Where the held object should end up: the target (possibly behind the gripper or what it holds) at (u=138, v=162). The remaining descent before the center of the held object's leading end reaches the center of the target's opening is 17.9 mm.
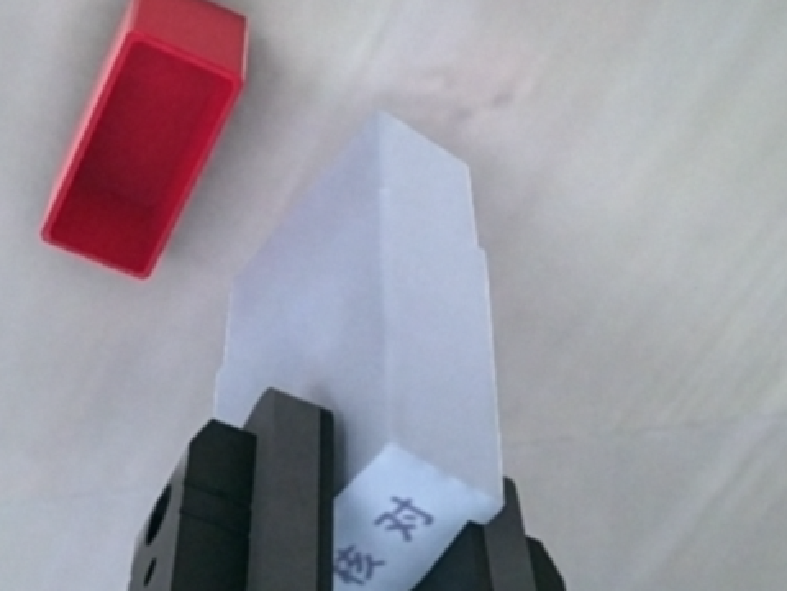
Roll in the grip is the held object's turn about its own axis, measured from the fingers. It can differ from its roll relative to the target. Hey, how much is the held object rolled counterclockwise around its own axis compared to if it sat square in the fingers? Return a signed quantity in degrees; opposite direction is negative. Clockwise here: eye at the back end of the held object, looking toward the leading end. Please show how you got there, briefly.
Across its leading end, its midline runs from (300,200) to (390,254)
Square in the fingers, that would run from (295,207) to (395,247)
So it's rolled about 10° clockwise
Final answer: -10

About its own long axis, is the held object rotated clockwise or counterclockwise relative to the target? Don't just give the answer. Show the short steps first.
Across its leading end, its midline runs from (300,200) to (390,254)
Matched to the target, that would run from (295,207) to (395,248)
So it's rolled about 10° clockwise
Final answer: clockwise

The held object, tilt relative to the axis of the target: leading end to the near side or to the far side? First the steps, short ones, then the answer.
If it were straight, the held object would be seen about 30° from end-on
It's seen about 34° from end-on
Its back end leans 34 - 30 = 4° to the far side, so its leading end points to the near side
Final answer: near side
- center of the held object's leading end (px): (345,227)
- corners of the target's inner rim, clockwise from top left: (133,36), (238,81), (143,276), (45,237)
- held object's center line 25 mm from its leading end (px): (345,344)
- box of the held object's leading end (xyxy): [228, 107, 471, 334]
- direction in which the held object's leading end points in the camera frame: [0.03, -0.64, 0.77]
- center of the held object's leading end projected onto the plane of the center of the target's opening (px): (342,165)
